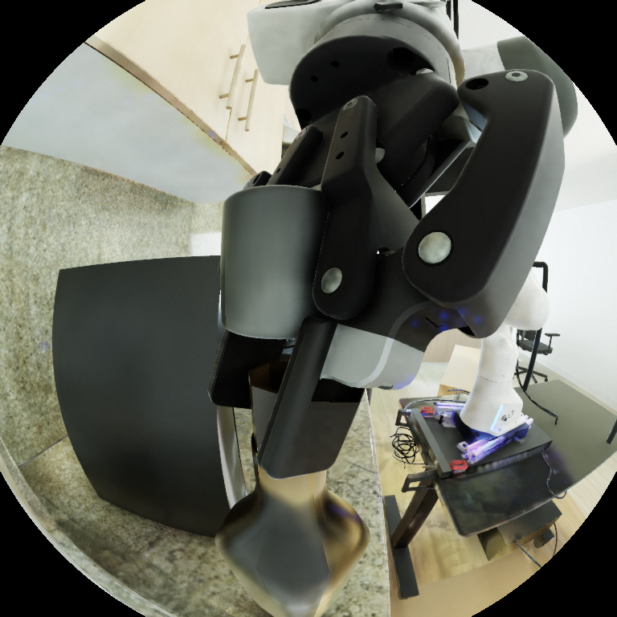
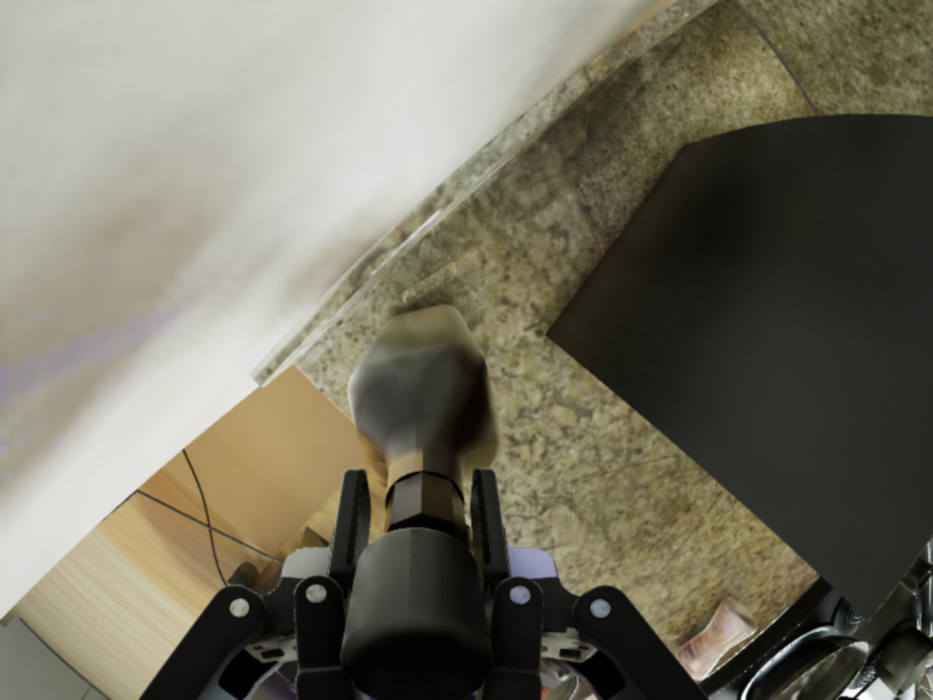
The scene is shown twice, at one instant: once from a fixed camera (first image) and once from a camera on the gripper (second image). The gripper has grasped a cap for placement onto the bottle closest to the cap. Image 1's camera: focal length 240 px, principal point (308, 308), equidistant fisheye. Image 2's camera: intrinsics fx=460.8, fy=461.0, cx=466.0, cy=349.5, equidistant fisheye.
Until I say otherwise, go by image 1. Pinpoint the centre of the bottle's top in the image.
(288, 374)
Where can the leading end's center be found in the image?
(279, 325)
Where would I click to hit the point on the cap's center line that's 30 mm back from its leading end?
(281, 213)
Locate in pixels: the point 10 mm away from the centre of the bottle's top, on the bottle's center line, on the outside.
(288, 343)
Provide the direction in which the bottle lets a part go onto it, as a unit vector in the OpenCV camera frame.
[-0.02, 0.99, 0.16]
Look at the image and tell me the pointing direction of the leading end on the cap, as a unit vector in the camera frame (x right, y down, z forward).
[-0.02, 0.99, 0.15]
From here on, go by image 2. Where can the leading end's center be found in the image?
(417, 573)
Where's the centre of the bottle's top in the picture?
(424, 549)
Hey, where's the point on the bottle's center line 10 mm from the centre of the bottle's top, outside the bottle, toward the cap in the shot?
(424, 570)
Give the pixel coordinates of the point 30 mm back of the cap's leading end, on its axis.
(416, 661)
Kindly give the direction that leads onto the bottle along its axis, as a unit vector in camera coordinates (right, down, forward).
[-0.07, -0.20, 0.98]
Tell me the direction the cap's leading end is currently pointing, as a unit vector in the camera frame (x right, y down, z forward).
[-0.08, -0.21, 0.98]
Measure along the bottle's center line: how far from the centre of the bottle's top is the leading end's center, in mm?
16.4 mm
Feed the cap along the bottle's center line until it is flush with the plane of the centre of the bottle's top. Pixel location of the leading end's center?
(418, 537)
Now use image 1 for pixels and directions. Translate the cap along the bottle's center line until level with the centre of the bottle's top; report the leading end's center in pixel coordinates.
(280, 379)
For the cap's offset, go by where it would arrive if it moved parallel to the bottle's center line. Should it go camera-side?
No.
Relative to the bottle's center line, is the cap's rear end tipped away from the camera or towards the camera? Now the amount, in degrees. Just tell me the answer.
away, 1°
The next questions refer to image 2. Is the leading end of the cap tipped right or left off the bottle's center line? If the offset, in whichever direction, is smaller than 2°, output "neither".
neither
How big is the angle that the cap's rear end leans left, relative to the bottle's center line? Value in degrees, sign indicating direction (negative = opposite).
0
